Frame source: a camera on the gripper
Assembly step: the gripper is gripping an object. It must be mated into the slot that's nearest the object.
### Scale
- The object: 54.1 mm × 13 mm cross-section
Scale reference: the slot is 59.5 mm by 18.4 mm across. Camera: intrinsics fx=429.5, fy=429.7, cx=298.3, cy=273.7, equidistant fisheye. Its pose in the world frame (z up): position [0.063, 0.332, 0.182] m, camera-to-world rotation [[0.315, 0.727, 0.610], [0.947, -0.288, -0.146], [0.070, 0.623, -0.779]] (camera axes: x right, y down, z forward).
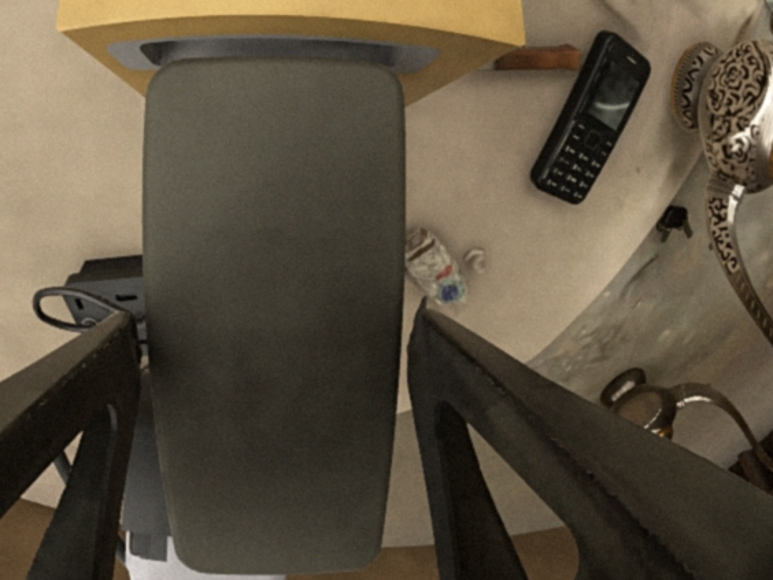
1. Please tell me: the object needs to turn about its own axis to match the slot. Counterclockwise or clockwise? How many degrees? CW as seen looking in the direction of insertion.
1 deg clockwise
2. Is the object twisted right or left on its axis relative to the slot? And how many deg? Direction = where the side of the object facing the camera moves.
1 deg left
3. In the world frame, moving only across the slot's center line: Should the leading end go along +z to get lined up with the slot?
no
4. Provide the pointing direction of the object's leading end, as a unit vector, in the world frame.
[-0.79, 0.31, -0.53]
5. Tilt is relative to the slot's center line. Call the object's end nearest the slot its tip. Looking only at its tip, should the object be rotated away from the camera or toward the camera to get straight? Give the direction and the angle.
Toward the camera, 4°
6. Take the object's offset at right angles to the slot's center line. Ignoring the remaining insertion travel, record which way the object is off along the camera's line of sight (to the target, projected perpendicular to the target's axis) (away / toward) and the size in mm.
Toward, 5 mm
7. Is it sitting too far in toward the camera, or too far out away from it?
Too far in toward the camera
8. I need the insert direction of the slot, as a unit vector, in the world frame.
[-0.83, 0.32, -0.47]
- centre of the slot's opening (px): [274, 52]
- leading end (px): [275, 62]
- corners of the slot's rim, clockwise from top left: [134, 44], [414, 48], [390, 70], [154, 67]
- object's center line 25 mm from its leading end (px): [274, 175]
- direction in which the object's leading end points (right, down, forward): [0.00, -0.99, -0.11]
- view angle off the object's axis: 68 deg
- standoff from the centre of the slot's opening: 4 mm
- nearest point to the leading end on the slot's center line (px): [273, 68]
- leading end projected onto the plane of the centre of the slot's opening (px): [275, 45]
